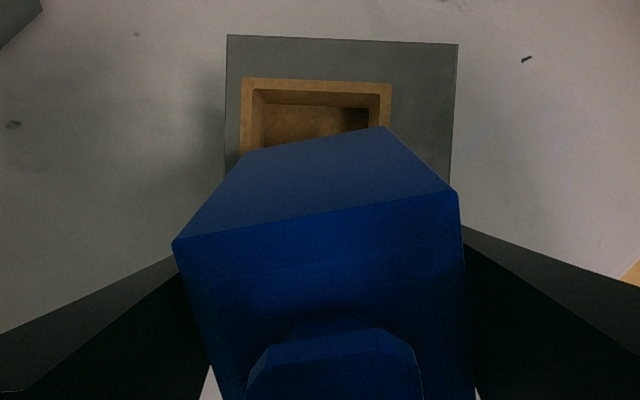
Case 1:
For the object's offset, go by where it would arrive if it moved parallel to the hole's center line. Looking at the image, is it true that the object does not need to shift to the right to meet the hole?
Yes

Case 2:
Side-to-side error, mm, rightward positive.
5 mm

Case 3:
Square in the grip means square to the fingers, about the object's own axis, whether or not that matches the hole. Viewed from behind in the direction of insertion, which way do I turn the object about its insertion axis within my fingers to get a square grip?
Clockwise

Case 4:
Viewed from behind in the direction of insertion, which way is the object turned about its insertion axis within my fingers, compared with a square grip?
Anticlockwise

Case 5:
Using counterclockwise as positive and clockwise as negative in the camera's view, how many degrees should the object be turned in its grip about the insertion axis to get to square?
-6.9°

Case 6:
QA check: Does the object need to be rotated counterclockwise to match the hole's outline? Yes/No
No

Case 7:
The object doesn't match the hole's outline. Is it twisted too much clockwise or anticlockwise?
anticlockwise

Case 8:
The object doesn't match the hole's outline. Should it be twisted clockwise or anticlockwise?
clockwise

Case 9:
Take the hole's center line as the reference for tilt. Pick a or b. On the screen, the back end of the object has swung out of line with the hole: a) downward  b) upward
a

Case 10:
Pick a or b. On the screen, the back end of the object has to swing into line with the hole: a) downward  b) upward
b

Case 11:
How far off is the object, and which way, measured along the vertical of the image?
17 mm toward the bottom
